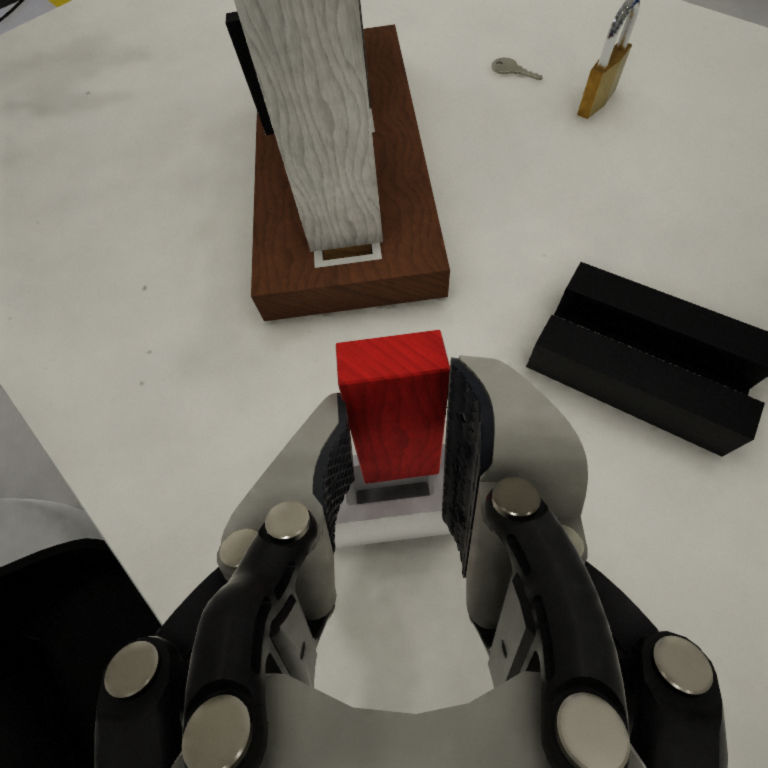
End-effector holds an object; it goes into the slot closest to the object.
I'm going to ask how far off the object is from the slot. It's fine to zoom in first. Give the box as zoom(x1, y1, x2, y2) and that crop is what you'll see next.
zoom(270, 310, 510, 550)
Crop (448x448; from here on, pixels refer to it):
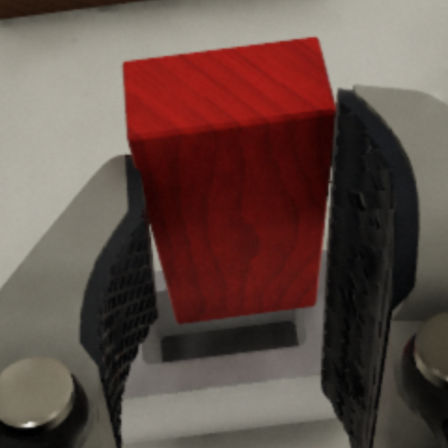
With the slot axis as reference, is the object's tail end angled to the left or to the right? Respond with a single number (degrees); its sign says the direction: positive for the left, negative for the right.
-2
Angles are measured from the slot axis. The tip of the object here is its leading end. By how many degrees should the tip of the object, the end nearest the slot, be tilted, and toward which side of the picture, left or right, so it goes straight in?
2° to the right
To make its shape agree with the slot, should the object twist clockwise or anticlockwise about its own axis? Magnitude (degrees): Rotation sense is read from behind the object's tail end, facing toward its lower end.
1 degree clockwise
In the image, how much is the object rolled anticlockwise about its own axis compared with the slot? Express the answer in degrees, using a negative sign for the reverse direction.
1
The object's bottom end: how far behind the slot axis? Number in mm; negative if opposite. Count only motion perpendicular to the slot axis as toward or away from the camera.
1.6
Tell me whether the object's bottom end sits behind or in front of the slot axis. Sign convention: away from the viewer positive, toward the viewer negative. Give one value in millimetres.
1.6
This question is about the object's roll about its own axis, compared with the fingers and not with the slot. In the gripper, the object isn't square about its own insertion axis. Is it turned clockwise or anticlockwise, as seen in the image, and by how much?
anticlockwise, 6°
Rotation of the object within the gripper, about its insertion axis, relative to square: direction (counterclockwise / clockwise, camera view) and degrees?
counterclockwise, 6°
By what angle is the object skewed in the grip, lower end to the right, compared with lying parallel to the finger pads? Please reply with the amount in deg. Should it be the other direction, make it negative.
1
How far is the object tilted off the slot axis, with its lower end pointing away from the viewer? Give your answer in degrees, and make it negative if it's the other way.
-9
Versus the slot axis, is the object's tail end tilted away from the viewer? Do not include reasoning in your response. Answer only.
Yes
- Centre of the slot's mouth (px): (221, 318)
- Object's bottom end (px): (245, 305)
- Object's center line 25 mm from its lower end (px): (239, 242)
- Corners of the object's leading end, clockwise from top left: (174, 302), (312, 283), (317, 307), (176, 326)
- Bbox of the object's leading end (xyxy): [174, 283, 317, 326]
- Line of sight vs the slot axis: 16 degrees
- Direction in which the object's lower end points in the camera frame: [0.07, 0.60, 0.80]
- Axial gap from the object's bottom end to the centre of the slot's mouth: 0.9 mm
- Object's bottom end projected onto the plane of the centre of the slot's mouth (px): (245, 306)
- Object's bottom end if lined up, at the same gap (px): (221, 317)
